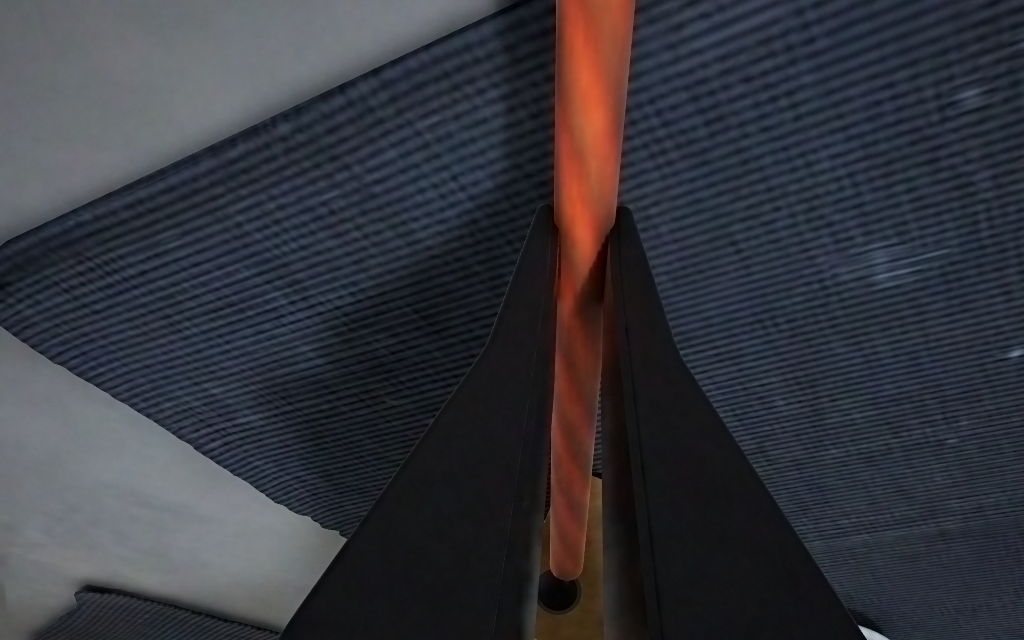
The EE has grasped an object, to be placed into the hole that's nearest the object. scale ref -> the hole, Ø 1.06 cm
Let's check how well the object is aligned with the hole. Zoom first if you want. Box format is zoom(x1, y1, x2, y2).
zoom(500, 490, 650, 640)
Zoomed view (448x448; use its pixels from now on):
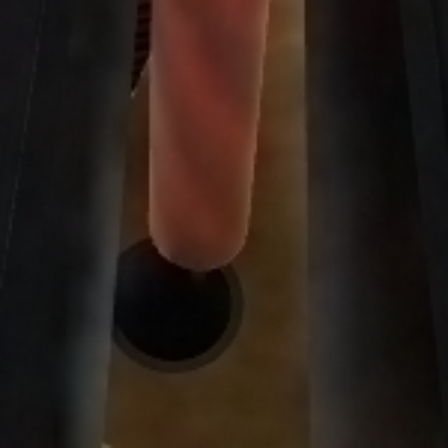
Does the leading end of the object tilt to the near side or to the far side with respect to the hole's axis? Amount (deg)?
0 degrees
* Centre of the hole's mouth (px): [172, 302]
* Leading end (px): [198, 224]
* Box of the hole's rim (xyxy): [113, 245, 231, 361]
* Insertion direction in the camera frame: [0.04, 0.59, 0.80]
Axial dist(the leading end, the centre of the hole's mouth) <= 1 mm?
No
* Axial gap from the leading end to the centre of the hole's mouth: 21.2 mm
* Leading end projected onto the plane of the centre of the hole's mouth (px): [196, 312]
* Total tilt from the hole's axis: 1 degree
